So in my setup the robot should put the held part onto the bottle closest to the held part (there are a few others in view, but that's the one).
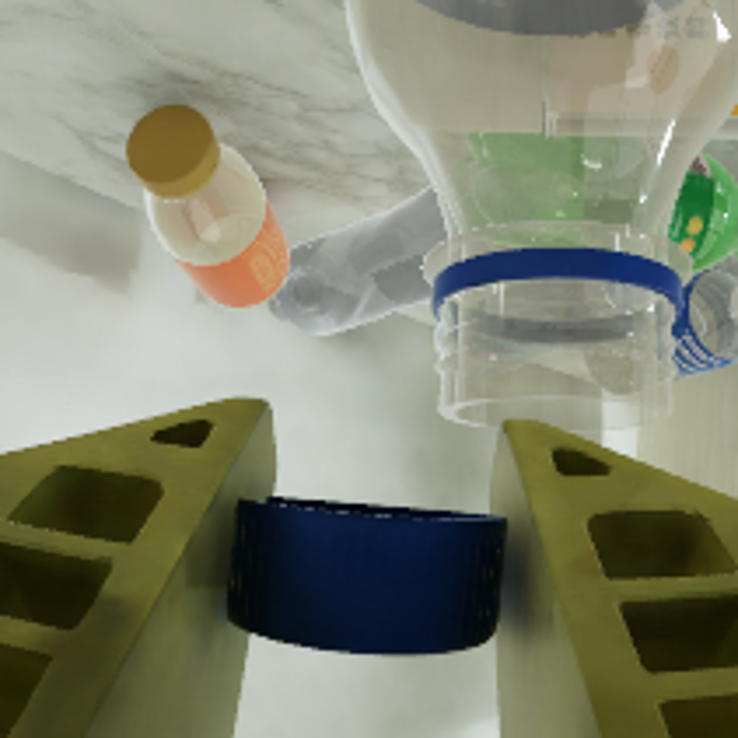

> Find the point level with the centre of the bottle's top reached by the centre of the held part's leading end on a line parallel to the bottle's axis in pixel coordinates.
(376, 401)

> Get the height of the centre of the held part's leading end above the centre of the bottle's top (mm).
11.1 mm

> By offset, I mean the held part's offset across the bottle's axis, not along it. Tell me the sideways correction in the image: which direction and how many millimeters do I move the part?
Right, 18.9 mm

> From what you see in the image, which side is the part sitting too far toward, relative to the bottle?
The left

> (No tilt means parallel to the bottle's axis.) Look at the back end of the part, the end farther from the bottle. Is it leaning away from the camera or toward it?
Away

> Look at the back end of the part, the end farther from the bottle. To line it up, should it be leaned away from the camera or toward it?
Toward it

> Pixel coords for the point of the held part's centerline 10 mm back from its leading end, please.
(359, 604)

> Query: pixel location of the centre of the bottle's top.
(555, 418)

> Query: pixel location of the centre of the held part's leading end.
(366, 508)

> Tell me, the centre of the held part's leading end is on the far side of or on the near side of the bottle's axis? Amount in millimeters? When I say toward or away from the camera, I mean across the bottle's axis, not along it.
near side, 4.2 mm

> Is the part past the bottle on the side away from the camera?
No
